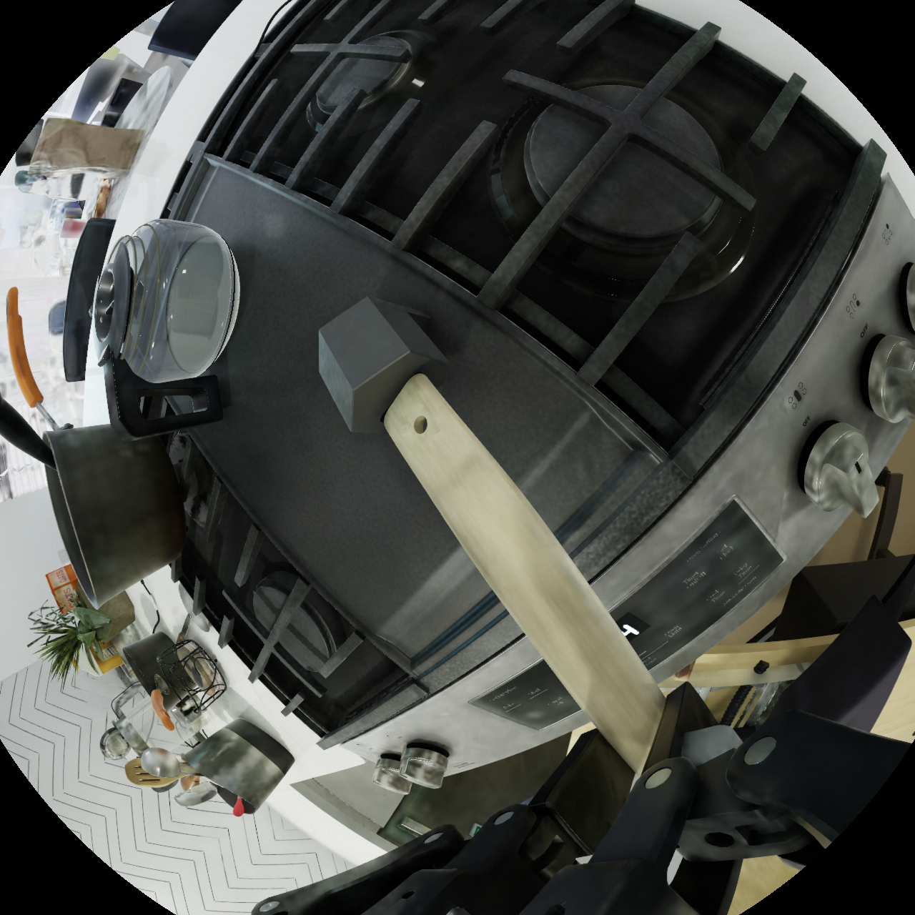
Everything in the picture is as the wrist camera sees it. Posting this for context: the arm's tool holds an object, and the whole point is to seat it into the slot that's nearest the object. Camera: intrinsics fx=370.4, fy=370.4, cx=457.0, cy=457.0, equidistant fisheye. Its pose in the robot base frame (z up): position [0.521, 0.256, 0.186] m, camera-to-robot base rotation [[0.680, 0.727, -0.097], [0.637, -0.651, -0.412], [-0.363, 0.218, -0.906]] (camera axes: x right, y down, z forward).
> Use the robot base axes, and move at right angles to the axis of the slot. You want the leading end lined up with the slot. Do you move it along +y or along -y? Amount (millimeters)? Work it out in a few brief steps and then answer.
Move right ≈ -0.3 mm, along [0.15, 0.88, -0.45]
Move farther from the camera ≈ 4.4 mm, along [0.27, -0.48, -0.84]
y: -0.3 × 0.88 + 4.4 × -0.48 = -2.4 mm
=> -y, 2.4 mm
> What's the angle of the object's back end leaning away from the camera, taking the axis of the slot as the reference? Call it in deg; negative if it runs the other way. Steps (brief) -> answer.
If it were straight, the object would be seen about 56° from end-on
It's seen about 49° from end-on
Its back end leans 56 - 49 = 7° closer to the camera, so its leading end points farther from the camera
=> -7
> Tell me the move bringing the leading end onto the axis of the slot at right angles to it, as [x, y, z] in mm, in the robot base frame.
[1.1, -2.3, -3.6]
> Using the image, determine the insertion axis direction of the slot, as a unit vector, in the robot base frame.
[-0.95, 0.00, -0.30]
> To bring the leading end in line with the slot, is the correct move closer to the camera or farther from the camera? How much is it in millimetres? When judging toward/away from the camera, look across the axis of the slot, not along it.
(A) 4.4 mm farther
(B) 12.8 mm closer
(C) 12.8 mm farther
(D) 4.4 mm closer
A
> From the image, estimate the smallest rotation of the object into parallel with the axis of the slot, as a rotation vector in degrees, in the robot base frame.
[1, 6, -4]
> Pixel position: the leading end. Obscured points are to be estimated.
[401, 397]
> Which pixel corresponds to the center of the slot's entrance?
[400, 397]
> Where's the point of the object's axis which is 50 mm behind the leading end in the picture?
[473, 498]
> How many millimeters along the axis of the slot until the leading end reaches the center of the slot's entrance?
3.1 mm
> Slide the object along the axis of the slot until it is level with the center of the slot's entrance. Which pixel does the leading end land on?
[397, 392]
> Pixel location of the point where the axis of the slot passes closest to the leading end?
[404, 403]
